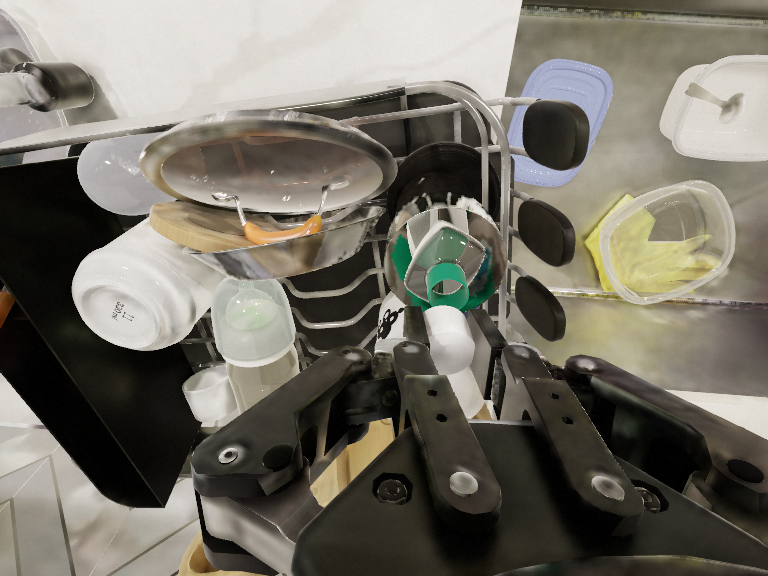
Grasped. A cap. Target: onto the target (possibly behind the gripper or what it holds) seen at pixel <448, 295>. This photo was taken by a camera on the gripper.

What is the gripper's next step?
Tilt the cap's back end 5° to the left, pivoting on its leading end. Move the cap 5.4 mm to the right. Then guide it straight on.
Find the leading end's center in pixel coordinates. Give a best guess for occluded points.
[440, 327]
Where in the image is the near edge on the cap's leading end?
[437, 305]
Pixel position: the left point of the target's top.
[427, 298]
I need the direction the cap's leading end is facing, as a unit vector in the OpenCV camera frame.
[-0.02, -0.49, 0.87]
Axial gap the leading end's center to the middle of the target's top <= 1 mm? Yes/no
No
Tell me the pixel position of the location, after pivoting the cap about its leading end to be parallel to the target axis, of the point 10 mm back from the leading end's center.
[442, 342]
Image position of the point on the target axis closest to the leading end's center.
[453, 325]
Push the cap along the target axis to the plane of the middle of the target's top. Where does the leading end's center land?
[437, 298]
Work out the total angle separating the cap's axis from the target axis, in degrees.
5
